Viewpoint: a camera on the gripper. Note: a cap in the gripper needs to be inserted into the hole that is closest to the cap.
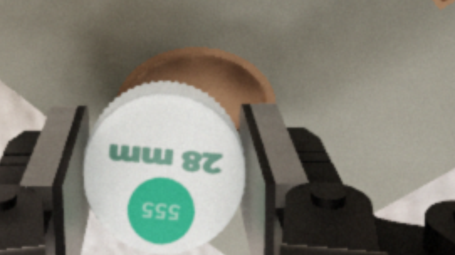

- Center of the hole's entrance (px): (195, 112)
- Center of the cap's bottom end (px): (164, 157)
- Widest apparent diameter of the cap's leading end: 155 px
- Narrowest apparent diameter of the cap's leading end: 153 px
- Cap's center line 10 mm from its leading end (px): (164, 168)
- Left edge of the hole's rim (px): (123, 113)
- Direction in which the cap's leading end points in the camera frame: [0.01, 0.00, 1.00]
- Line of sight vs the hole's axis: 41°
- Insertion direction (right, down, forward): [0.01, -0.53, 0.85]
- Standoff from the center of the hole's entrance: 16.5 mm
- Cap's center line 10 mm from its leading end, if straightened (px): (164, 195)
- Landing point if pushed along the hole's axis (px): (164, 103)

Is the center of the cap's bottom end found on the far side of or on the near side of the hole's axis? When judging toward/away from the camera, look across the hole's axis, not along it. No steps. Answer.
Near side

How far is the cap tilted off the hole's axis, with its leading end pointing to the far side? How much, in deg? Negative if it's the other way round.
+32
